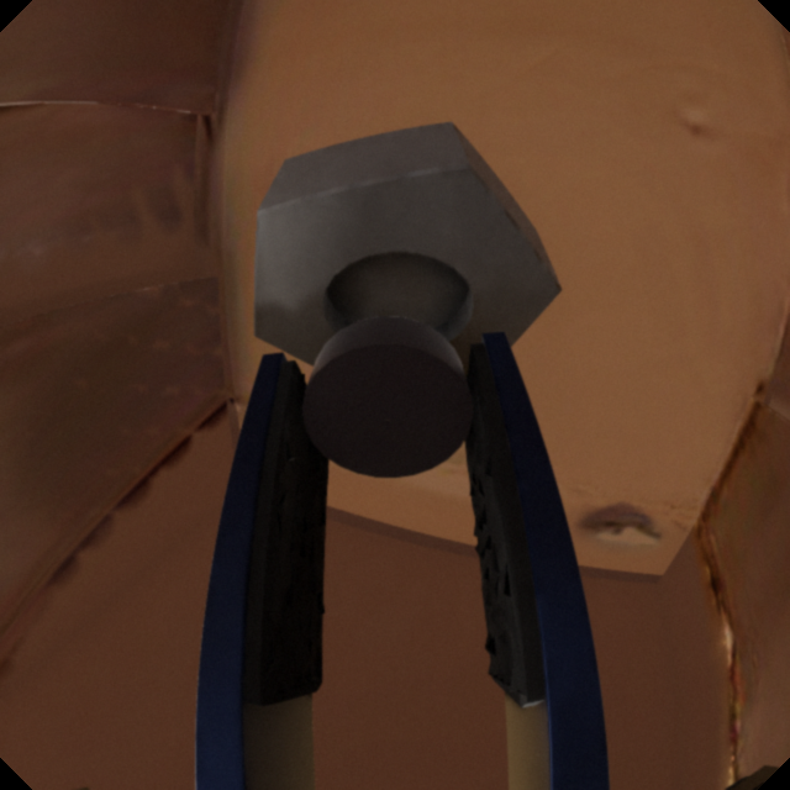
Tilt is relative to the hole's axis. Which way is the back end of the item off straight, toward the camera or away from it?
Toward the camera, by 24°.

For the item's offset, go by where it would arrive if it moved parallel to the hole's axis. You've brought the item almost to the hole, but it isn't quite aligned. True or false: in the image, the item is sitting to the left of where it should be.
True

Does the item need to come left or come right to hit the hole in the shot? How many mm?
Right, 1.9 mm
